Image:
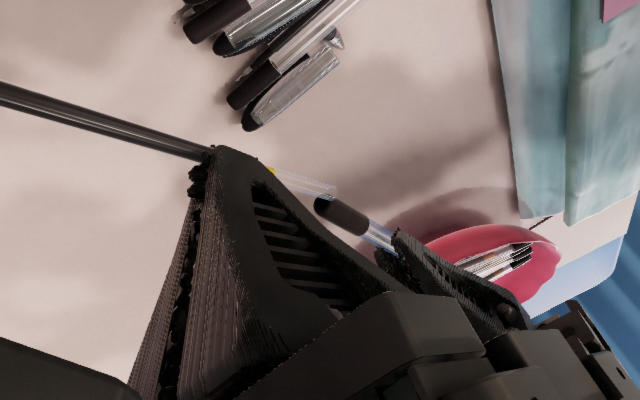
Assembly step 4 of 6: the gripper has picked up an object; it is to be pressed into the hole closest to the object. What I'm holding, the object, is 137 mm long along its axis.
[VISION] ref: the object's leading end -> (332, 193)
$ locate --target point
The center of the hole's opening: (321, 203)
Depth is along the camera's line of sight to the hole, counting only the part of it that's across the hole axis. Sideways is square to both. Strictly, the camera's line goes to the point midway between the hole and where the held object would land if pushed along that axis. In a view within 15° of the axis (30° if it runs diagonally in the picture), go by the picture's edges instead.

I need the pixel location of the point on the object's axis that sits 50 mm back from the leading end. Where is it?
(221, 160)
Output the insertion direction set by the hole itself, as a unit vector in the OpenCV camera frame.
[0.61, 0.36, 0.71]
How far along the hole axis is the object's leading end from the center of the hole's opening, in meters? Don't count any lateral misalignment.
0.002 m
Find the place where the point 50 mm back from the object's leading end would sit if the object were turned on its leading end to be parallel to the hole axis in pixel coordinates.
(232, 130)
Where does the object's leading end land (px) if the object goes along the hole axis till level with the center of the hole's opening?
(336, 195)
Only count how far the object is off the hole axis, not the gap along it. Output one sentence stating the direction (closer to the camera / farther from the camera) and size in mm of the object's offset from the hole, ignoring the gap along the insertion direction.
The object is 4 mm closer to the camera.
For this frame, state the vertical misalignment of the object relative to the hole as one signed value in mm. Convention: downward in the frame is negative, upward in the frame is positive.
+5 mm
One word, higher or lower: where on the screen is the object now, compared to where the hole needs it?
higher
